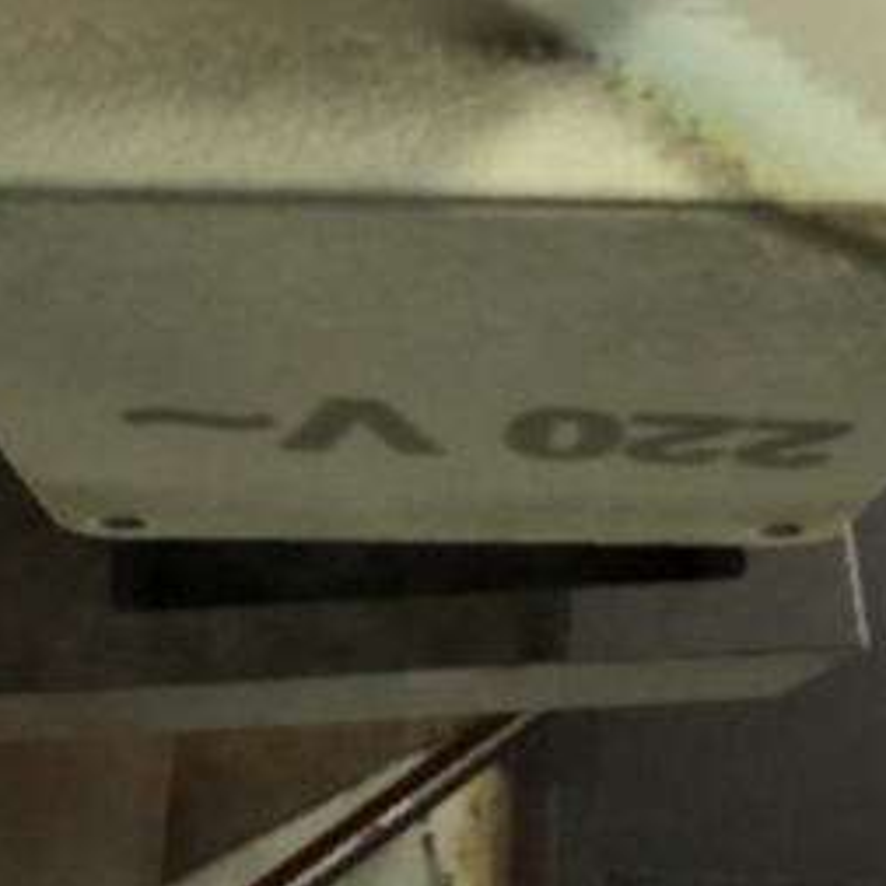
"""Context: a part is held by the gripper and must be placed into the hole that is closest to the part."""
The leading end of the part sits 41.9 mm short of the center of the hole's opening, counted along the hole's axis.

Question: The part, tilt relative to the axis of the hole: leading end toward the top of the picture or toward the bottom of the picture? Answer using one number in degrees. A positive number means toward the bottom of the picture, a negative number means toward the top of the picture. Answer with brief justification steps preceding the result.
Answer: Leading end at x=451, y=473
50 mm back along its center line: x=470, y=283
If it were straight, that would be at x=467, y=313
The difference has a component of 30.3 px toward the top of the picture
At about 12.23 px/mm, that's 30.3 / 12.23 = 2.5 mm
Its back end leans asin(2.5 / 50) = 3° that way, so its leading end points toward the bottom of the picture
=> +3
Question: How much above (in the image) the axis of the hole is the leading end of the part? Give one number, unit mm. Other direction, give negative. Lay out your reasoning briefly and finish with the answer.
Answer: Leading end at x=451, y=473, hole at x=428, y=527
Gap along the axis ≈ 41.9 mm
Pushed straight in, it lands at x=443, y=552
Its miss has a component of 24.8 px toward the bottom of the picture
Scale that way ≈ 7.56 px/mm
Offset = 24.8 / 7.56 = 3.3 mm
=> -3.3
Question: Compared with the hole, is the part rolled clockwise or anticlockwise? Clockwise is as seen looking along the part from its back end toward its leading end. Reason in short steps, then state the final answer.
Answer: Across its leading end, its midline runs from x=87, y=469 to x=809, y=478
Matched to the hole, that would run from x=85, y=491 to x=807, y=456
So it's rolled about 4° clockwise
=> Clockwise
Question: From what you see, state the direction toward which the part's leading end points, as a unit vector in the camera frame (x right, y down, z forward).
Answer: [-0.04, 0.41, 0.91]
